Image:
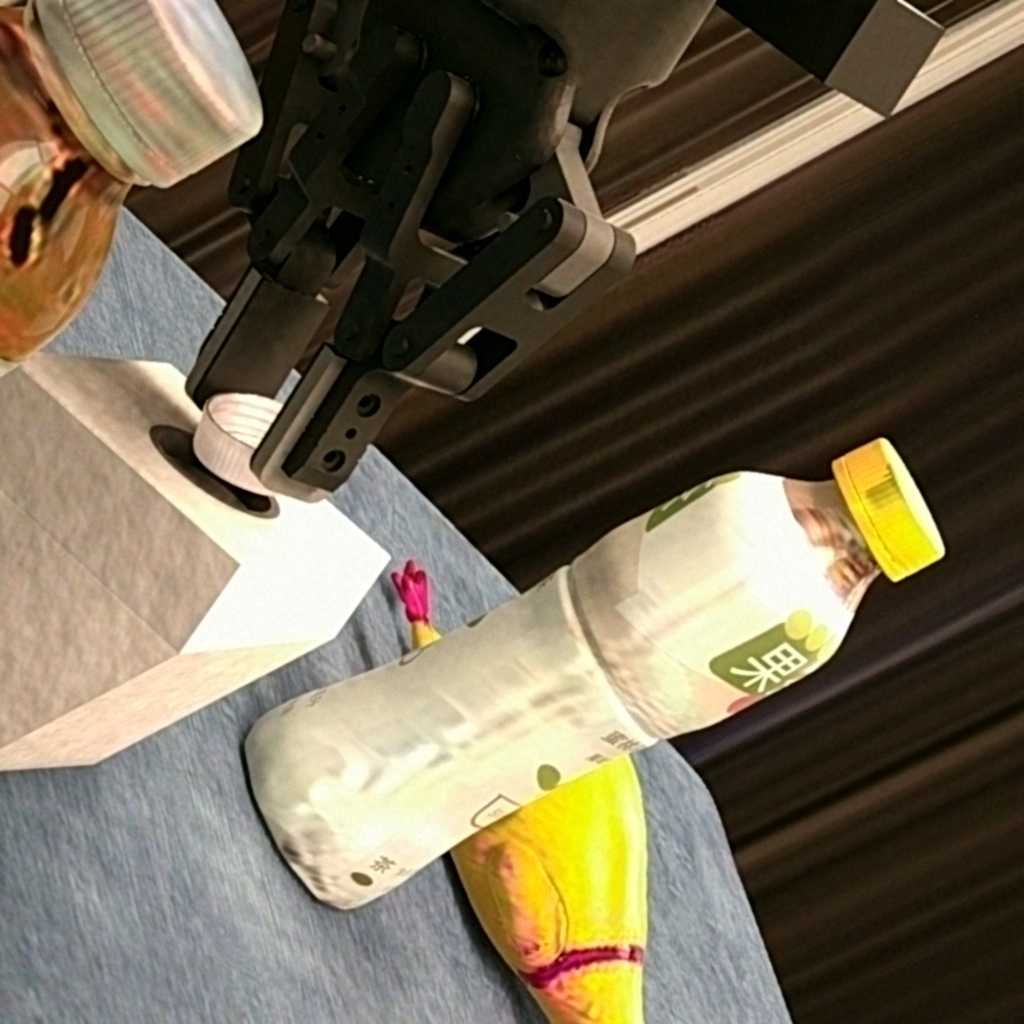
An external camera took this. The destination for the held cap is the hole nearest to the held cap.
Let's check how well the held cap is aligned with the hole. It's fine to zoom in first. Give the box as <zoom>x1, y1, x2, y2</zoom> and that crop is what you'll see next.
<zoom>90, 330, 410, 650</zoom>
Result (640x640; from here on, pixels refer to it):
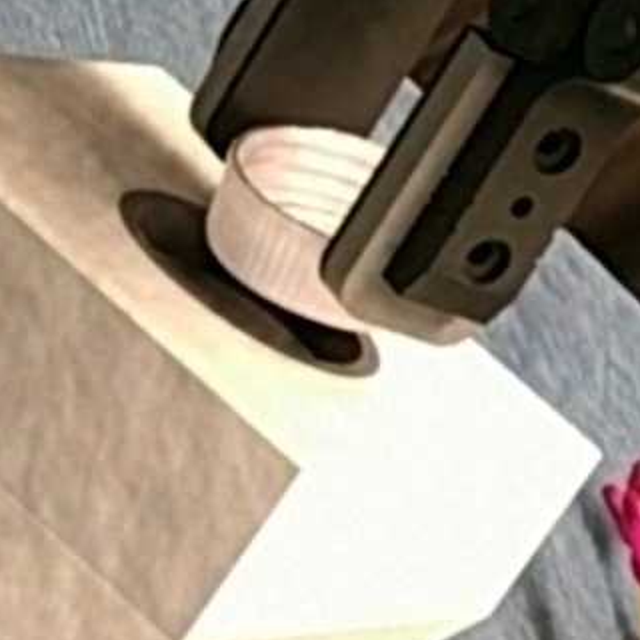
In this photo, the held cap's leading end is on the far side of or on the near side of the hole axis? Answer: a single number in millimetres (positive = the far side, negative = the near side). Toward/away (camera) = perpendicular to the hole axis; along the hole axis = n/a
+1
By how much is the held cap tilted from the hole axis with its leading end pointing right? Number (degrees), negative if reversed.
+13
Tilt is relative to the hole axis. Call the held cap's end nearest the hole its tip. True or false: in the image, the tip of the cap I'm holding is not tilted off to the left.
True
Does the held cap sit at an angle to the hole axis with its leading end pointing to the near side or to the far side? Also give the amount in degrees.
9 deg to the far side
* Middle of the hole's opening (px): (250, 282)
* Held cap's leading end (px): (327, 270)
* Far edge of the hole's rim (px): (272, 251)
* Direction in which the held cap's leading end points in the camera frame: [-0.36, 0.85, 0.39]
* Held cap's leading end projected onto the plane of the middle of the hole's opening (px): (298, 313)
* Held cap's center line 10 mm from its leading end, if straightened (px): (371, 206)
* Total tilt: 15 deg
